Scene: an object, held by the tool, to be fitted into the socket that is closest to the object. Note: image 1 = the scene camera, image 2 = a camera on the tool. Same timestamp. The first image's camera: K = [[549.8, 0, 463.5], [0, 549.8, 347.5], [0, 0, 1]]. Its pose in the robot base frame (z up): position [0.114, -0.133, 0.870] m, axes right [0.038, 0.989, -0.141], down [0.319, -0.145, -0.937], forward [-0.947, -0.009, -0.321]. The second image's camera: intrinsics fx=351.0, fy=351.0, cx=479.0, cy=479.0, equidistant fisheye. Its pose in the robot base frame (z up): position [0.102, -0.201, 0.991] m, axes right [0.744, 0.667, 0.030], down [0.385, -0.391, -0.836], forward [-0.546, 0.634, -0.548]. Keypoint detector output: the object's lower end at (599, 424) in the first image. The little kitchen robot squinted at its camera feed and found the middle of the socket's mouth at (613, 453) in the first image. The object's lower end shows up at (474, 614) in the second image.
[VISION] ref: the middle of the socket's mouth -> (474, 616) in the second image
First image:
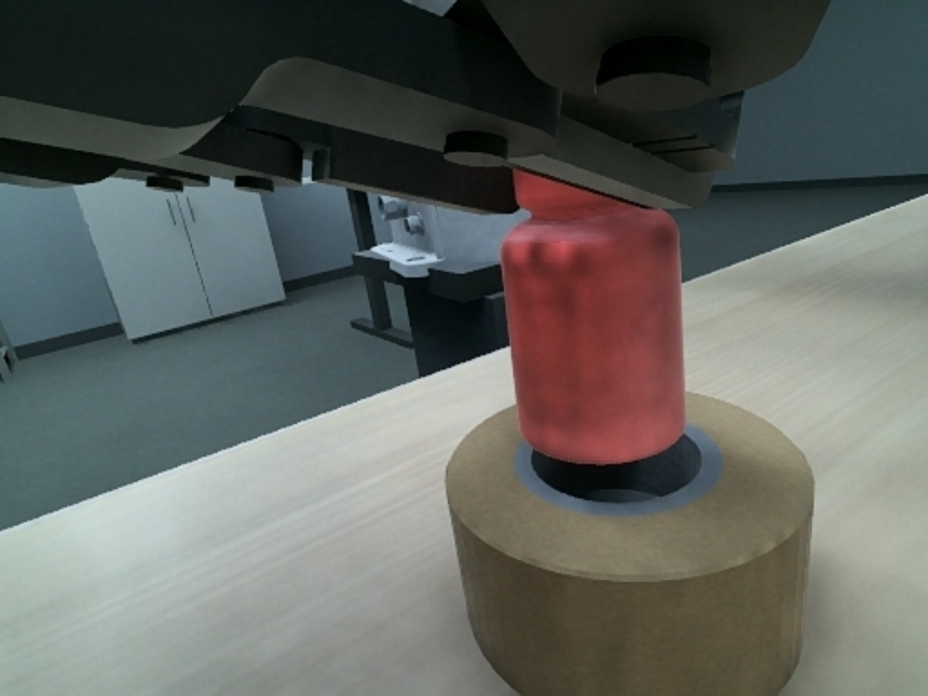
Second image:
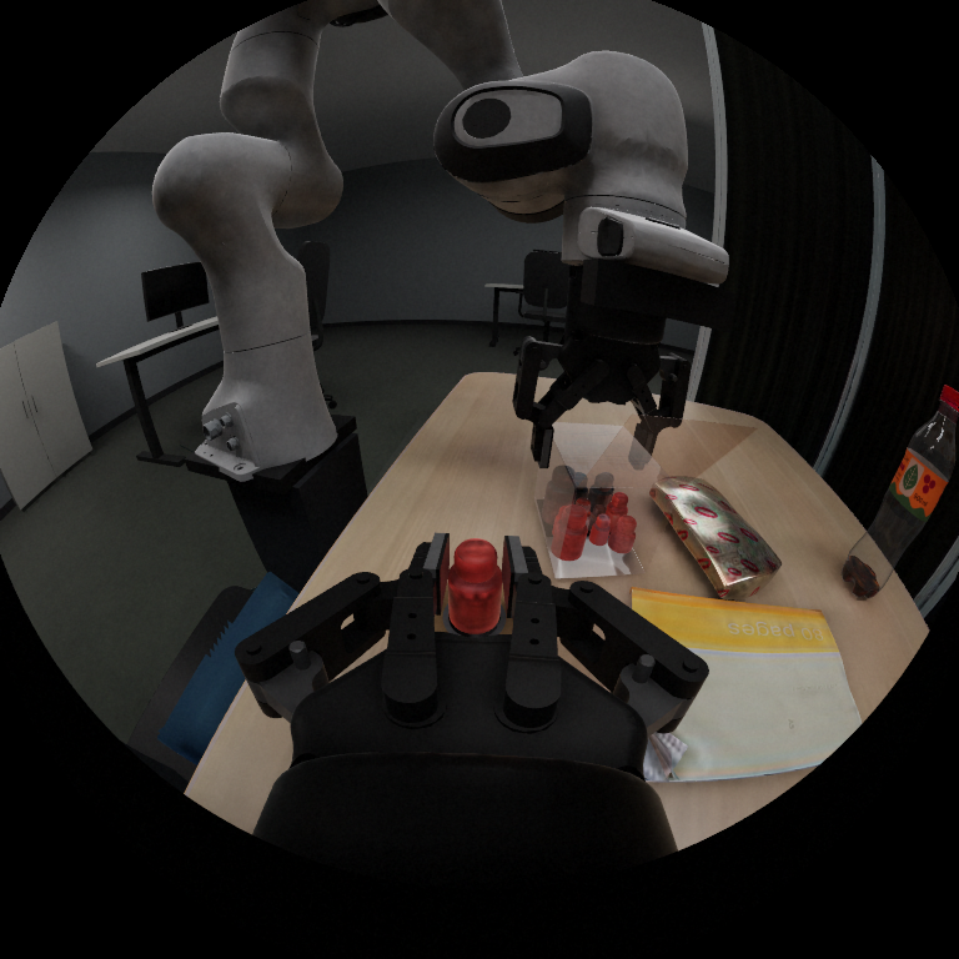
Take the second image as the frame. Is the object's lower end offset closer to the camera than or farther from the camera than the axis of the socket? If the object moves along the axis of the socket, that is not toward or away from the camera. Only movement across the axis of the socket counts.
Closer
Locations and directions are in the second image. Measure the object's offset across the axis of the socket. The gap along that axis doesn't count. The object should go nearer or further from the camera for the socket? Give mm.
Further, 3.5 mm.
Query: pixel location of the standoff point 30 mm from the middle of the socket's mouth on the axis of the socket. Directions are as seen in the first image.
(603, 300)
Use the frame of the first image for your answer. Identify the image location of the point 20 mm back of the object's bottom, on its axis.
(591, 317)
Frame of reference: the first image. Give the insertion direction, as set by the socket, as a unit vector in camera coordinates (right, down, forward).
[0.14, 0.94, 0.32]
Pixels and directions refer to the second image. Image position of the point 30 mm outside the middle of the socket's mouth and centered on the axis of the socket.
(475, 585)
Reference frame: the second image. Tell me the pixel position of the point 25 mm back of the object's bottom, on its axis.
(475, 586)
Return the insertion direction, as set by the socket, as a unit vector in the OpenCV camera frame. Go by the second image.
[-0.03, 0.84, 0.55]
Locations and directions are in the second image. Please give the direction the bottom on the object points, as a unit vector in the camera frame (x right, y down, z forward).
[-0.02, 0.84, 0.54]
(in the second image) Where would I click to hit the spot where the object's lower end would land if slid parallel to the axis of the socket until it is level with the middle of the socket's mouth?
(474, 621)
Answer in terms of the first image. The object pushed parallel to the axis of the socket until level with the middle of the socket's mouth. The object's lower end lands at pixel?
(602, 462)
